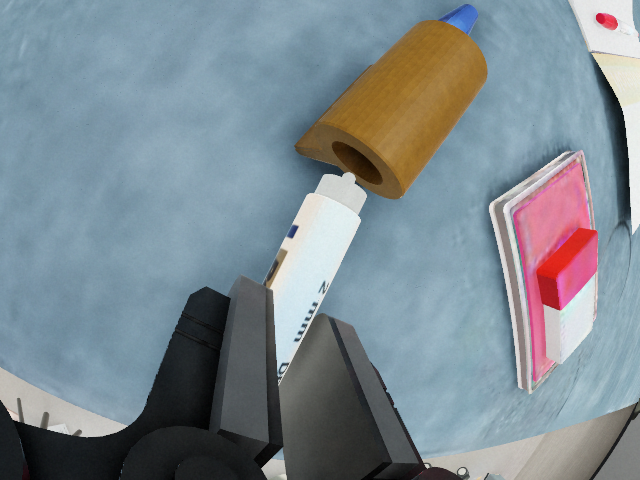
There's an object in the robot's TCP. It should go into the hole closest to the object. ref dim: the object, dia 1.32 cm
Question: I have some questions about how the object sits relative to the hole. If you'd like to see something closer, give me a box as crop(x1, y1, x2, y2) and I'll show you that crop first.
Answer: crop(200, 80, 460, 340)
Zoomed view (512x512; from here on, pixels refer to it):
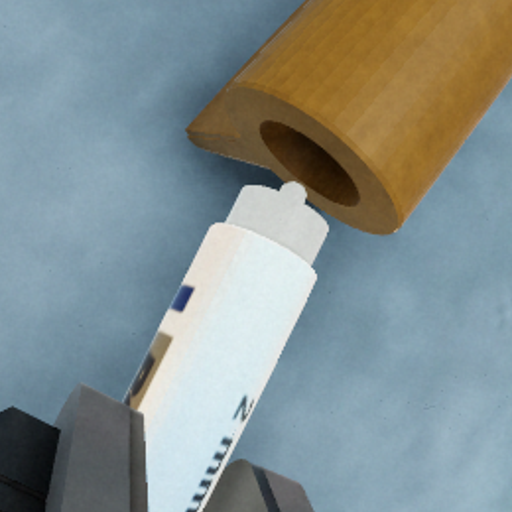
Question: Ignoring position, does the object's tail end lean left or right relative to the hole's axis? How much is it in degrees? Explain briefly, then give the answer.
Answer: Leading end at (298,183)
30 mm back along its center line: (179,421)
If it were straight, that would be at (131,388)
The difference has a component of 57.2 px right
At about 9.03 px/mm, that's 57.2 / 9.03 = 6.3 mm
Its tail end leans asin(6.3 / 30) = 12° that way, so its leading end points left
=> Right, 12°
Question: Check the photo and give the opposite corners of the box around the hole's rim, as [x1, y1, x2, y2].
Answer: [259, 120, 359, 206]
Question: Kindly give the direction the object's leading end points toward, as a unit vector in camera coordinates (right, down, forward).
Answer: [0.44, -0.89, 0.10]
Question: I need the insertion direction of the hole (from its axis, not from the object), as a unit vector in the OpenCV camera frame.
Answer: [0.63, -0.78, 0.05]
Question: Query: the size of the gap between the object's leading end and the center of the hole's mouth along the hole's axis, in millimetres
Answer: 2.6 mm
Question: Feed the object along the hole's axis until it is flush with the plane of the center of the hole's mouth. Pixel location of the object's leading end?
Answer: (311,167)
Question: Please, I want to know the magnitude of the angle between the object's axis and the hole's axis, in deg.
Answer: 13°
